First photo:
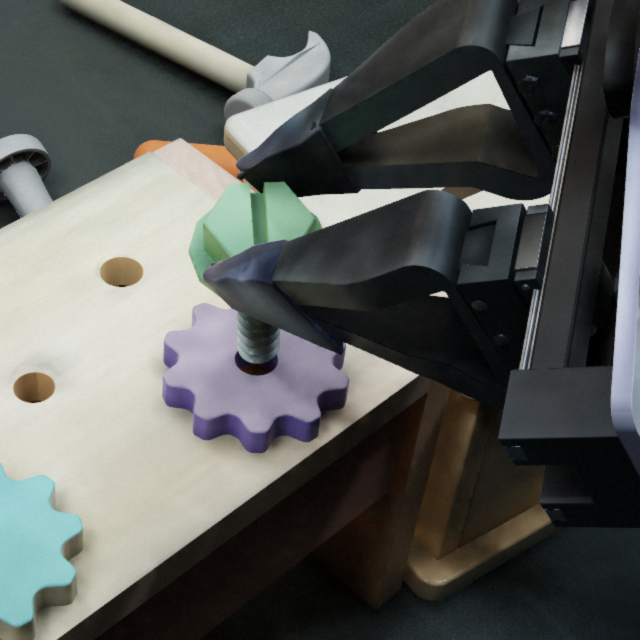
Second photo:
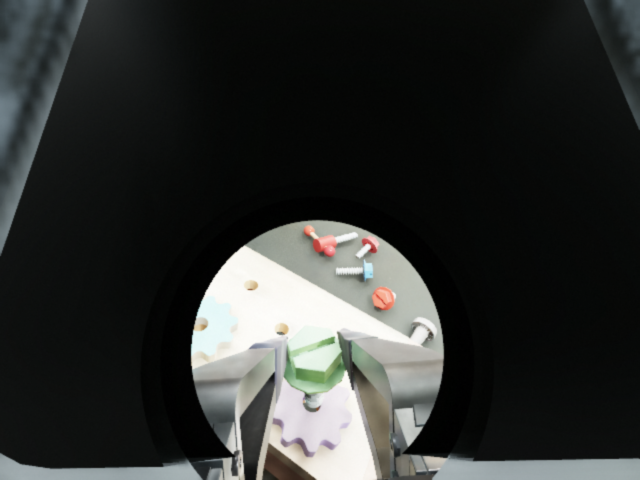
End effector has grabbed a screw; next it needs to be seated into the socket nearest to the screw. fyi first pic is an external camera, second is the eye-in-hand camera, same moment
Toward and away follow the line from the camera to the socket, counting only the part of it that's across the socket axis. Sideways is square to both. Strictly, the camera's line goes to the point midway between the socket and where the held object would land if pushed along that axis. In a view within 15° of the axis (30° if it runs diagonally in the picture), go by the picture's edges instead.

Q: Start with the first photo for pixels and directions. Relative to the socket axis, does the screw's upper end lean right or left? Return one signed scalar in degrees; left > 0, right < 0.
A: +2

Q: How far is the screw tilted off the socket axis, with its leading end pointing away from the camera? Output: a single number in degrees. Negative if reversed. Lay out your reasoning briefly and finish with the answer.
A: If it were straight, the screw would be seen about 44° from end-on
It's seen about 33° from end-on
Its upper end leans 44 - 33 = 11° towards the camera, so its leading end points away from the camera
Answer: +11
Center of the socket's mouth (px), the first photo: (256, 359)
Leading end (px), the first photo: (257, 350)
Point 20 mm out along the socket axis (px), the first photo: (260, 308)
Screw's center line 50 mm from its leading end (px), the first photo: (257, 241)
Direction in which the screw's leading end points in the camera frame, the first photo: [-0.04, 0.55, 0.83]
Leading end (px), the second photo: (313, 399)
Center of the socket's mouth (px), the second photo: (312, 401)
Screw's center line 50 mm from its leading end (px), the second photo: (313, 355)
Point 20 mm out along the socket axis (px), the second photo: (318, 386)
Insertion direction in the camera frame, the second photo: [-0.21, 0.77, 0.60]
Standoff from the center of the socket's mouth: 3.7 mm
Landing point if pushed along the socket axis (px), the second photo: (312, 401)
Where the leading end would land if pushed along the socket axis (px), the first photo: (256, 359)

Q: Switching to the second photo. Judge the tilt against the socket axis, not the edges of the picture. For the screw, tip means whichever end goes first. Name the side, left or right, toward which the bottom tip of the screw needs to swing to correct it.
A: left

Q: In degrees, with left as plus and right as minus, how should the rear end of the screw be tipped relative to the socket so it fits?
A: -10°
